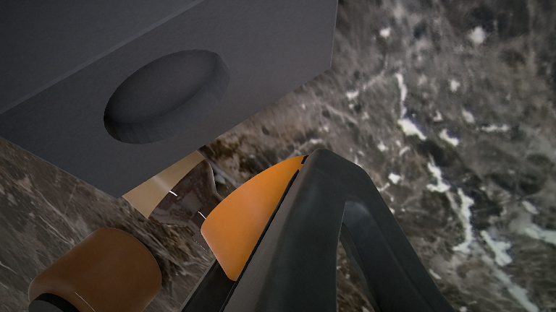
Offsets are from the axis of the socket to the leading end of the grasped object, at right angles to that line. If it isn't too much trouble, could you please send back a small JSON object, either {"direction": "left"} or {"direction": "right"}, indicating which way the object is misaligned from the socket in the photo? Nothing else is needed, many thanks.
{"direction": "right"}

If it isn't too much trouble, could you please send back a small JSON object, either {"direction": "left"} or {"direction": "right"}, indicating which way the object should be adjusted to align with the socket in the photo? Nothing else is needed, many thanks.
{"direction": "left"}

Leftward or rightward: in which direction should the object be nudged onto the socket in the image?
Leftward

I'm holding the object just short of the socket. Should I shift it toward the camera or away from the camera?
I should shift it toward the camera.

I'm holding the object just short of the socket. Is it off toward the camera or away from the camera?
It's off away from the camera.
